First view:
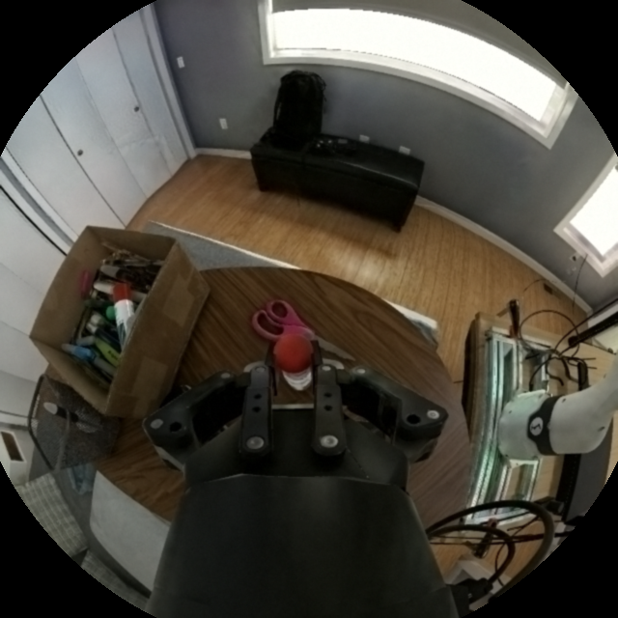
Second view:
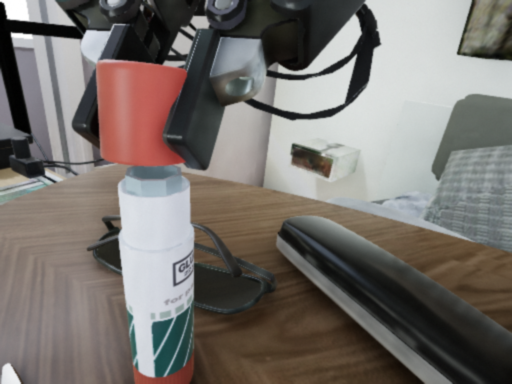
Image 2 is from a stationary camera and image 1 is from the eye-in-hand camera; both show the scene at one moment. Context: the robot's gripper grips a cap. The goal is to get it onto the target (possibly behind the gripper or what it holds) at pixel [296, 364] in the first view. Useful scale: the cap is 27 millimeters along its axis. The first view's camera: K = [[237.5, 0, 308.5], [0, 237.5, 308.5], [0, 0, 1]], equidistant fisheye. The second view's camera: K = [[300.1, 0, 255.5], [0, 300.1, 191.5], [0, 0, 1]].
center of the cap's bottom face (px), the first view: (294, 357)
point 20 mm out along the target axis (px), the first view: (295, 359)
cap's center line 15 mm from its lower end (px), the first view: (294, 355)
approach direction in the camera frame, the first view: [-0.01, 0.40, 0.92]
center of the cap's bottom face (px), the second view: (147, 156)
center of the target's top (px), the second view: (154, 170)
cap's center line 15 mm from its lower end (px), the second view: (147, 107)
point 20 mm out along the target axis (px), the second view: (151, 110)
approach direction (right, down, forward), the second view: [-0.08, 0.91, 0.40]
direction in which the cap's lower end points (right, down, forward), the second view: [-0.09, 0.95, 0.30]
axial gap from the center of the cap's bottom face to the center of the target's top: 6 mm
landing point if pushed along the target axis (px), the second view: (149, 175)
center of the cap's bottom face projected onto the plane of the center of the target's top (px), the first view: (295, 359)

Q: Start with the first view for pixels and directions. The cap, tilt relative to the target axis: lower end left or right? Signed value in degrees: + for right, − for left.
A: -1

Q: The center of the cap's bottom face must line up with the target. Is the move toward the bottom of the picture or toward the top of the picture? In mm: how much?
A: 5 mm down

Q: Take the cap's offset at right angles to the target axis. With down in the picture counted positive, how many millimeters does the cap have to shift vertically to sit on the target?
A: 5 mm

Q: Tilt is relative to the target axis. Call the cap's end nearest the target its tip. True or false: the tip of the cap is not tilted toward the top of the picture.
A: False

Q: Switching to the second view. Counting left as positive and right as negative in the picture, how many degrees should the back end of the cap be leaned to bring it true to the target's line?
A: 2°

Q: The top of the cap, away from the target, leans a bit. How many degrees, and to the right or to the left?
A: 2° to the right

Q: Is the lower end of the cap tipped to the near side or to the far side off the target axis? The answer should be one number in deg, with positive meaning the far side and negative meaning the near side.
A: -5
